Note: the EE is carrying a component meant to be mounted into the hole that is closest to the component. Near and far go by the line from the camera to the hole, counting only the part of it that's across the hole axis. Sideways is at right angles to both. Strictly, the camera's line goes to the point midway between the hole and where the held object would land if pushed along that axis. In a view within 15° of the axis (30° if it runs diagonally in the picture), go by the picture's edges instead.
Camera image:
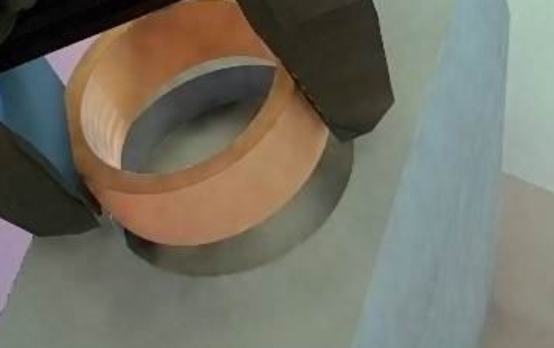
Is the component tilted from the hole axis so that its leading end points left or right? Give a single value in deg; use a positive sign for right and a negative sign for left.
6
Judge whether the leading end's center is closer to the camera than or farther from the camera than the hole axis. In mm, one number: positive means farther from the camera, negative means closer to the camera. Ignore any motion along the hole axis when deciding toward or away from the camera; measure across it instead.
0.4
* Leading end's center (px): (213, 138)
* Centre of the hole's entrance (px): (229, 166)
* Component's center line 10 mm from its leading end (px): (189, 102)
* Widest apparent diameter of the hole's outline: 258 px
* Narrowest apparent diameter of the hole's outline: 198 px
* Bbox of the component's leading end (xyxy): [98, 38, 331, 246]
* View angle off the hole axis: 39°
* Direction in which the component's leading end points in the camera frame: [0.32, 0.58, 0.75]
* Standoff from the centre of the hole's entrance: 7.5 mm
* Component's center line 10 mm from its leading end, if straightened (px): (195, 101)
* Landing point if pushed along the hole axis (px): (226, 165)
